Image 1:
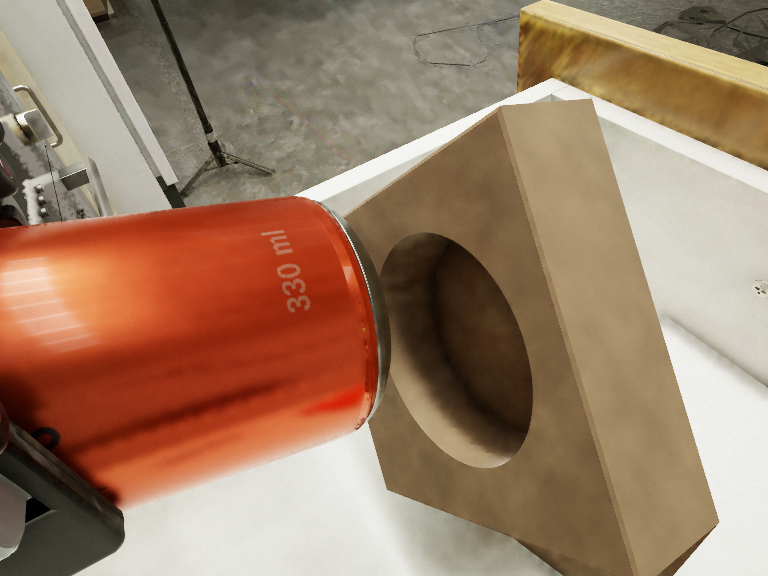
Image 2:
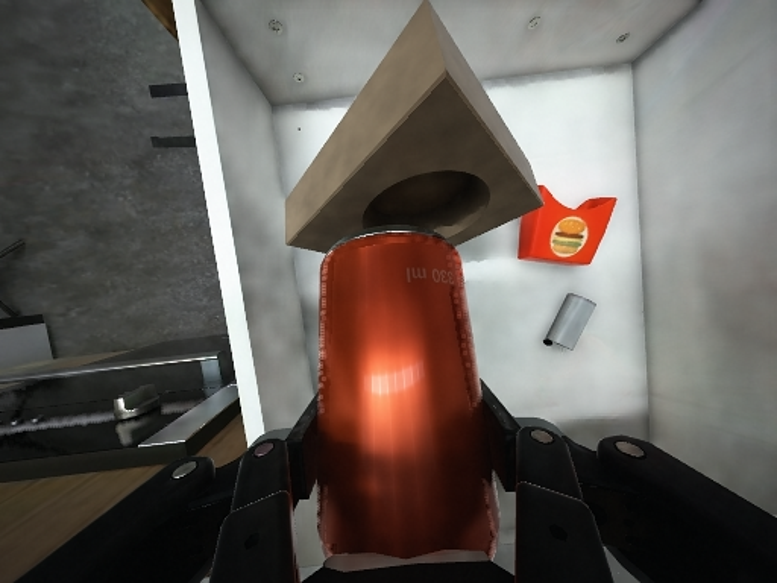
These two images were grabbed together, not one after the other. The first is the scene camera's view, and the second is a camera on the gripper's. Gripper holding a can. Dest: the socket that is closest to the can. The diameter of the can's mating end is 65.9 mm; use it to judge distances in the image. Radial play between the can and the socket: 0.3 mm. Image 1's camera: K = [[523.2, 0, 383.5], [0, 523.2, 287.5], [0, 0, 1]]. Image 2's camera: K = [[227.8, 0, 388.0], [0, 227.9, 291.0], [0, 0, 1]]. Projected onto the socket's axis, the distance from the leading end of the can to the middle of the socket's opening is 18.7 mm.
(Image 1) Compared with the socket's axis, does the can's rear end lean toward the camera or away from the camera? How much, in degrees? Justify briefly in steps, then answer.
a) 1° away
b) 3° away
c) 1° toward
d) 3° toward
If it were straight, the can would be seen about 65° from end-on
It's seen about 68° from end-on
Its rear end leans 68 - 65 = 3° away from the camera, so its leading end points toward the camera
Answer: b
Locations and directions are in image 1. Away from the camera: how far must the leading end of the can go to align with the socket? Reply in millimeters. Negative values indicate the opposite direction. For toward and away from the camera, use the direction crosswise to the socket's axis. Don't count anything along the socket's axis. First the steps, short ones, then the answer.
Image 1: leading end at x=346, y=309, socket at x=440, y=350
Image 2: leading end at x=389, y=251, socket at x=423, y=218
Let g be the gap along the axis, d the offset away from image 1's camera, and s the offset downward in image 1
s ≈ -18.9 mm
In image 1 it looks 20.7 mm out along the axis: 0.84 g + 0.54 d + 0.04 s = 20.7
In image 2 it looks -19.7 mm across the axis (right is positive): -0.81 d + 0.58 s = -19.7
Solving: g = 18.6 mm, d = 10.8 mm
Answer: -10.8
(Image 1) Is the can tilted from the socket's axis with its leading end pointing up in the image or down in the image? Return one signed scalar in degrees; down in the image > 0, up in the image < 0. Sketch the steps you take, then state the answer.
Leading end at x=346, y=309
50 mm back along its center line: x=155, y=353
If it were straight, that would be at x=157, y=362
The difference has a component of 9.9 px up in the image
At about 4.24 px/mm, that's 9.9 / 4.24 = 2.3 mm
Its rear end leans asin(2.3 / 50) = 3° that way, so its leading end points down in the image
Answer: 3
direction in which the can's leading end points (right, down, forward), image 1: [0.87, -0.19, 0.45]
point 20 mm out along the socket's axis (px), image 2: x=430, y=252
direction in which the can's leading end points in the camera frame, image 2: [-0.07, -0.97, 0.25]
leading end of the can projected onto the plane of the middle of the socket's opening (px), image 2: x=384, y=218
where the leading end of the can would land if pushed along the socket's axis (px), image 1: x=401, y=293
